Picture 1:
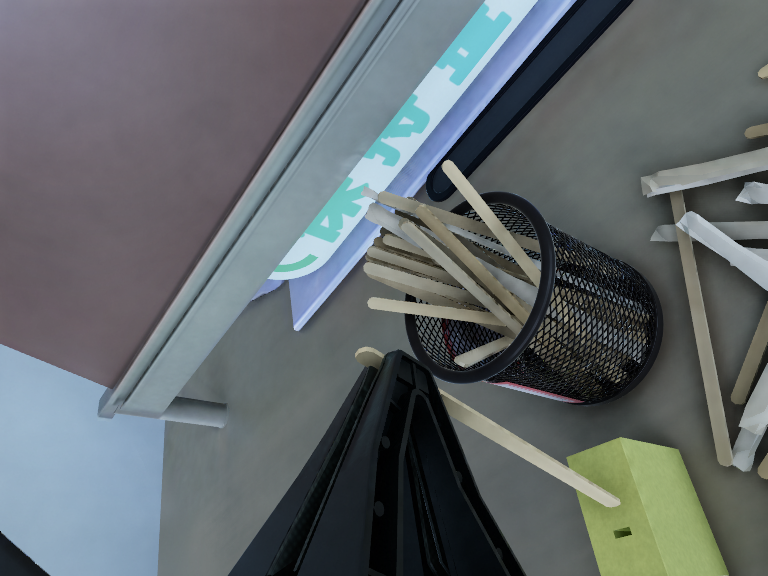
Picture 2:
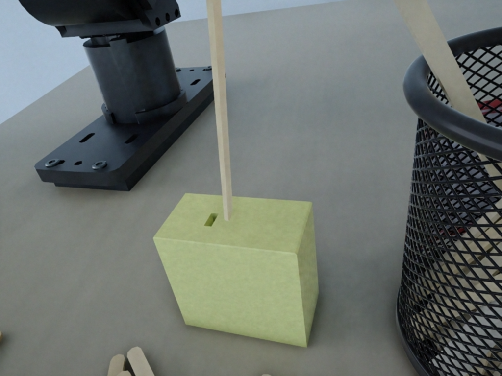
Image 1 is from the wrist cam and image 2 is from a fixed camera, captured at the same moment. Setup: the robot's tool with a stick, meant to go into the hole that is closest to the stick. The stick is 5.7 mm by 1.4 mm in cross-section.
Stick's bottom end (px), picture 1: [615, 504]
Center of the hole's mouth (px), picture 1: [622, 532]
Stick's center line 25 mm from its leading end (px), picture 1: [583, 485]
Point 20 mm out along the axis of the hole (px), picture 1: [593, 531]
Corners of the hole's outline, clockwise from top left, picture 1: [613, 530], [629, 526], [632, 534], [615, 538]
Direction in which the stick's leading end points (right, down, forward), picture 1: [0.69, 0.49, 0.53]
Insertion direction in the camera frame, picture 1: [0.78, 0.26, 0.56]
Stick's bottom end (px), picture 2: [228, 217]
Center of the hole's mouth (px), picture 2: [211, 219]
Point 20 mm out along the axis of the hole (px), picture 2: [199, 173]
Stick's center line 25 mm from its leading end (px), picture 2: [225, 163]
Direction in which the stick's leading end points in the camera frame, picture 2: [0.00, 0.70, 0.72]
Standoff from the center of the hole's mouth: 5.2 mm
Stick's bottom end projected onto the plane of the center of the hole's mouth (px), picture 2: [231, 229]
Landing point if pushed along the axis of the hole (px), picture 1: [623, 505]

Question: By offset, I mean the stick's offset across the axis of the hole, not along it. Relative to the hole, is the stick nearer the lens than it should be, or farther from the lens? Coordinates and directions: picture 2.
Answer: Nearer

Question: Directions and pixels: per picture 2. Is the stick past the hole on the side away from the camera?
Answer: No

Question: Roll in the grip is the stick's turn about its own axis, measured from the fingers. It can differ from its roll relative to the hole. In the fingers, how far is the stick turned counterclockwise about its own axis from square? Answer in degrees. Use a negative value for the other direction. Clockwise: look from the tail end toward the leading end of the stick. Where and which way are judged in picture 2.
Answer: 5.1

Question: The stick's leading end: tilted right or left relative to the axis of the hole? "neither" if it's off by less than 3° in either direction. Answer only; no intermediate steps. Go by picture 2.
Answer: Left

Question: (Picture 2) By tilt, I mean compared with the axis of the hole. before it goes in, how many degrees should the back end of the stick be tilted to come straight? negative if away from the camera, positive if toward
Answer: -12.9°

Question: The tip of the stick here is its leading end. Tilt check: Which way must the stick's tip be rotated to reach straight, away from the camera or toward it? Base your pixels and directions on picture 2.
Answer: The tip must be rotated 12.9° toward the camera.
